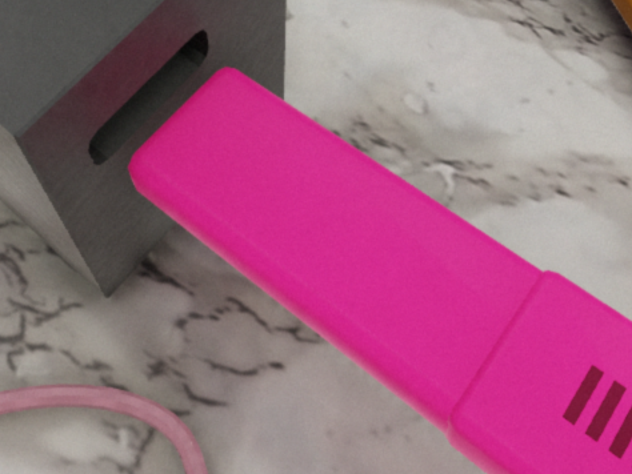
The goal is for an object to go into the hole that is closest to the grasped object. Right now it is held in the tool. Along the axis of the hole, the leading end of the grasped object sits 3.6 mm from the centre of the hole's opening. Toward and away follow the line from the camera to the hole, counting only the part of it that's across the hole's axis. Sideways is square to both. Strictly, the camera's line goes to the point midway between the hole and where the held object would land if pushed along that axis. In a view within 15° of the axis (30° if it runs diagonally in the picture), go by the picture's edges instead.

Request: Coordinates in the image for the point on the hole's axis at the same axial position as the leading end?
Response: [168, 109]

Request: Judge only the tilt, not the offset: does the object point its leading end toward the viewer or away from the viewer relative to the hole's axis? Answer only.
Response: Away

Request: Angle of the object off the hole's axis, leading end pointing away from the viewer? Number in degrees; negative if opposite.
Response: +6

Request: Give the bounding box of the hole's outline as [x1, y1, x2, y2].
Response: [84, 23, 209, 171]

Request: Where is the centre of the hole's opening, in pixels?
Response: [151, 96]

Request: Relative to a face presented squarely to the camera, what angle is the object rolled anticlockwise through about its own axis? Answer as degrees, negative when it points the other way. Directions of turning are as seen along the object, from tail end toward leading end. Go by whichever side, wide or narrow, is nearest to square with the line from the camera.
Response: -21

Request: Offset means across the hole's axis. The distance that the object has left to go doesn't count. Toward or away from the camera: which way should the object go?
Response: Toward the camera

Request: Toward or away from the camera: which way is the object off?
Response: Away from the camera

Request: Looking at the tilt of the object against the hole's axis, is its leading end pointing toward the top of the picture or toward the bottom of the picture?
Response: Down

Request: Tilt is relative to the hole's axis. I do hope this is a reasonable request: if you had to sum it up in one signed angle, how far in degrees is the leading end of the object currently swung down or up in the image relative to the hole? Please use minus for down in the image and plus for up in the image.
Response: -2°

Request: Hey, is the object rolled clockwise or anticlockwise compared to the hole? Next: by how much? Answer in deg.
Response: Clockwise, 4°

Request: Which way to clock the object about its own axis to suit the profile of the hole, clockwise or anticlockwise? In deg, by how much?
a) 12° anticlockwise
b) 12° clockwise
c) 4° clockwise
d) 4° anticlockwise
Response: d

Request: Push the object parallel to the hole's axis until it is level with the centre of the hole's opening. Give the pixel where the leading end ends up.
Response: [161, 107]
